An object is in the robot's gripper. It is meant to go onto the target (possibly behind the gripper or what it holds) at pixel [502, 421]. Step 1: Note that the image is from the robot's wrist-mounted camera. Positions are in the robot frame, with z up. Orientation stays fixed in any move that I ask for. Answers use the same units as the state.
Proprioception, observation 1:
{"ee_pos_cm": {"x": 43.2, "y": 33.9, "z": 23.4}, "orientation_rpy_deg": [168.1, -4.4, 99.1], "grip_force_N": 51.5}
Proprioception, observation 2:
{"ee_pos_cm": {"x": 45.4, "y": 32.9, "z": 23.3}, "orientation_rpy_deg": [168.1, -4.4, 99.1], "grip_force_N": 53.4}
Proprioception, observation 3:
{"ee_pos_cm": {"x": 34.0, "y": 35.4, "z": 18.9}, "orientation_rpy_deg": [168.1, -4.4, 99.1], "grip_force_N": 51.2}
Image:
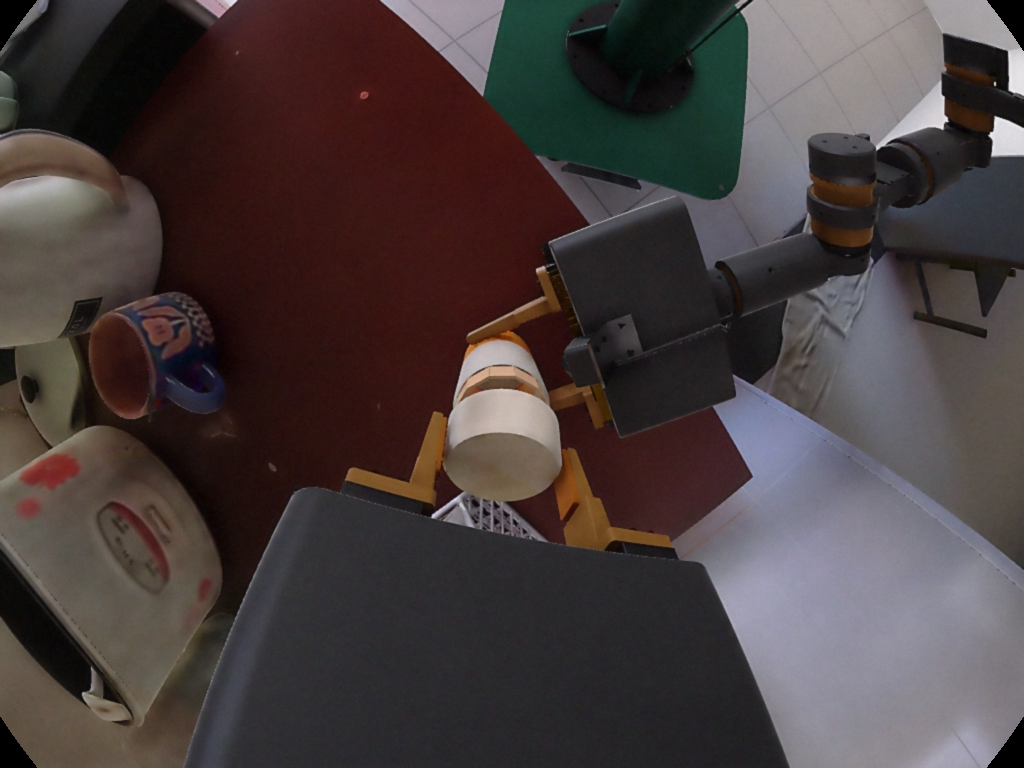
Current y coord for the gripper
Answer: 35.4 cm
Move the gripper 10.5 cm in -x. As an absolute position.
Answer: {"x": 23.5, "y": 35.4, "z": 18.9}
